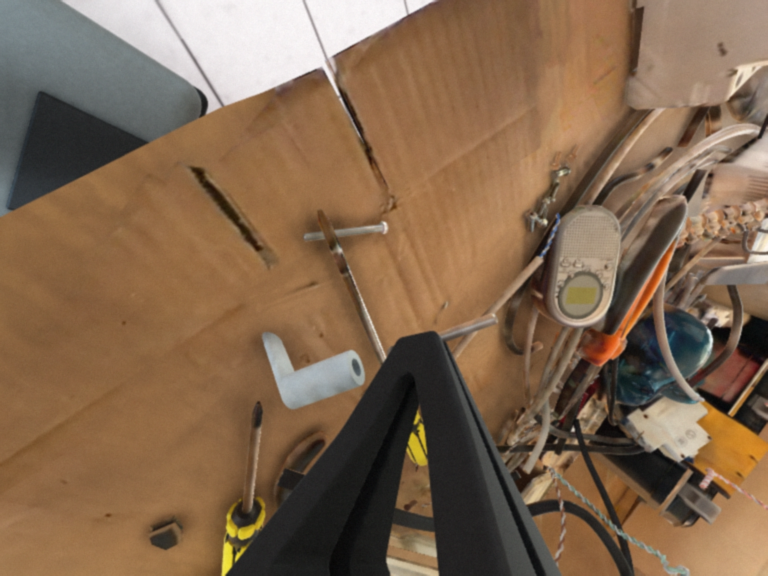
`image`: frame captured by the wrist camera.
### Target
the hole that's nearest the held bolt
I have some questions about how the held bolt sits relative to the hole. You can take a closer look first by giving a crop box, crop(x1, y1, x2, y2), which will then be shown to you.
crop(320, 270, 480, 430)
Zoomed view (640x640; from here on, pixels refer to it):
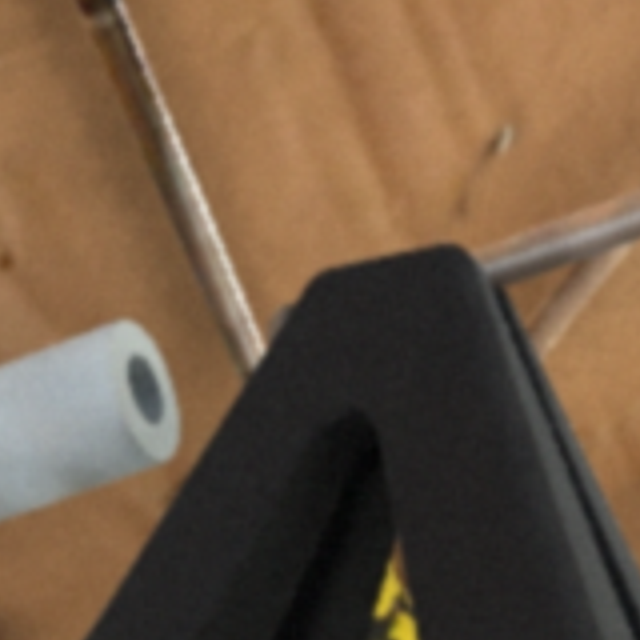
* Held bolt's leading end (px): (275, 345)
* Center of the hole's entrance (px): (145, 388)
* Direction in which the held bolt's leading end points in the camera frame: [-0.81, 0.41, 0.42]
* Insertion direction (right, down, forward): [-0.90, 0.39, 0.20]
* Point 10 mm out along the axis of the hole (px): (246, 351)
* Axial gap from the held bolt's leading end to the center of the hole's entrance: 13 mm
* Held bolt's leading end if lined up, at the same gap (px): (274, 341)
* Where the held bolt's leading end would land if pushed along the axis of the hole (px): (146, 393)
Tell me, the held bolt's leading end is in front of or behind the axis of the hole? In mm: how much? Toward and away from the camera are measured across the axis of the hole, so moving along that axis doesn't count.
0 mm
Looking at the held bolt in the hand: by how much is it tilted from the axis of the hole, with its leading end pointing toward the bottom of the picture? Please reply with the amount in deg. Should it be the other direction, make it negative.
0
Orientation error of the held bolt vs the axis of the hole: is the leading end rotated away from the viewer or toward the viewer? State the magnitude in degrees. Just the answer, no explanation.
Away, 13°
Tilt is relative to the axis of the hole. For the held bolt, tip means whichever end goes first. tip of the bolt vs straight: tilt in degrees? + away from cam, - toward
+13°
